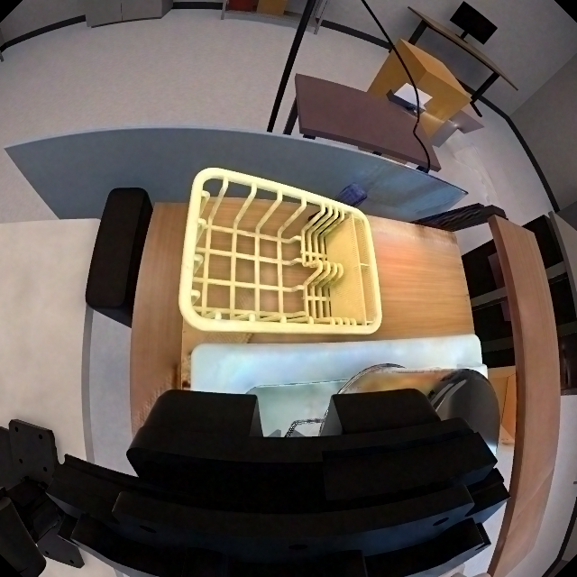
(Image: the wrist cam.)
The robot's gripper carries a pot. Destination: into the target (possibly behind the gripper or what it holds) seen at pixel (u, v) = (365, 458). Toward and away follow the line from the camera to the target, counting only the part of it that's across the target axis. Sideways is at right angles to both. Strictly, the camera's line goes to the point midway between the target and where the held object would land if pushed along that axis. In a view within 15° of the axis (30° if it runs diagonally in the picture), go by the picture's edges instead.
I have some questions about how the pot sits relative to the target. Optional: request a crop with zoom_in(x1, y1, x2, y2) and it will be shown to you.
zoom_in(170, 227, 520, 577)
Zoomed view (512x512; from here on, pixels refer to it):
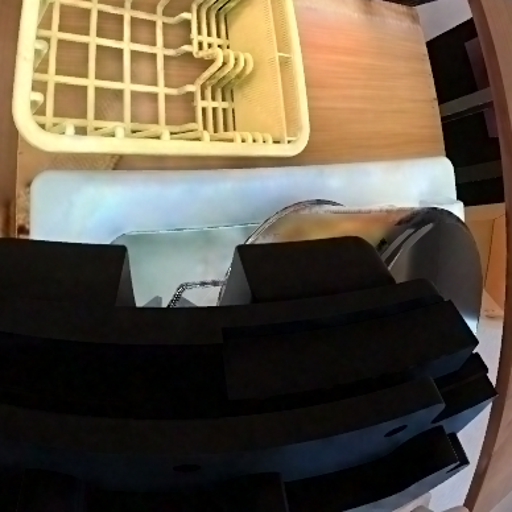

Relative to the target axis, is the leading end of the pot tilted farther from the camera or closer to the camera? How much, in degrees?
7° closer

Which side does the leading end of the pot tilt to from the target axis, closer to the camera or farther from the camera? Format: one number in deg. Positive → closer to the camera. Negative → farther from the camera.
+7

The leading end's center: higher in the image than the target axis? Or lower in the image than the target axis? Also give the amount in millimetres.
20.2 mm higher

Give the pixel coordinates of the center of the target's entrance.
(285, 338)

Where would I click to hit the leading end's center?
(308, 302)

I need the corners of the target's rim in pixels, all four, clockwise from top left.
(98, 229), (404, 200), (401, 387), (114, 468)

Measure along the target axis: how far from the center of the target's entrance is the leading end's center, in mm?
17.0 mm

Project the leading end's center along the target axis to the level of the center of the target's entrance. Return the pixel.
(289, 295)
